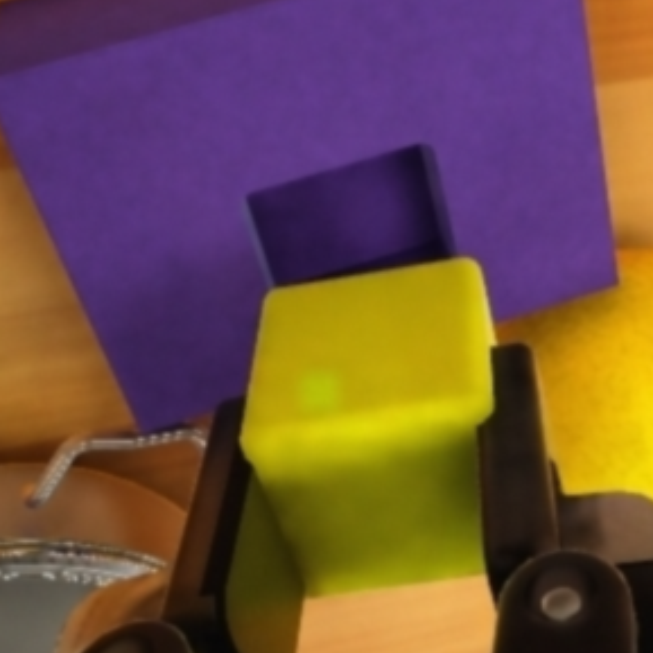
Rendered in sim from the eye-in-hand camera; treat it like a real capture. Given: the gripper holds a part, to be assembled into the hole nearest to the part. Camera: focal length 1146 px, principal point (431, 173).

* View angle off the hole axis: 35 deg
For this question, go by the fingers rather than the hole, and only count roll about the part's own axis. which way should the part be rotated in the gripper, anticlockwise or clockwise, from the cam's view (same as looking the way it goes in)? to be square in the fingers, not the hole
anticlockwise
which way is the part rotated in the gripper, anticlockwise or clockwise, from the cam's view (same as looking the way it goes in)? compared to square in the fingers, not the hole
clockwise
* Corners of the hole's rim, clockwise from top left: (236, 196), (432, 139), (466, 293), (288, 348)
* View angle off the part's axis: 40 deg
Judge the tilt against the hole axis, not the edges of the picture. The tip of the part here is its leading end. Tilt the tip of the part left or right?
Left
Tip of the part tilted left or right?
Right
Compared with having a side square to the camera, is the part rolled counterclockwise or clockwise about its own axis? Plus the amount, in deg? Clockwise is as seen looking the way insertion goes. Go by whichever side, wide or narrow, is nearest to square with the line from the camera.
Counterclockwise, 13 deg
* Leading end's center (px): (391, 349)
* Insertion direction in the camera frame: [-0.24, -0.50, 0.84]
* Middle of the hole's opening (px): (357, 247)
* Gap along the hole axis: 25 mm
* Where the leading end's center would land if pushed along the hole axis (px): (358, 250)
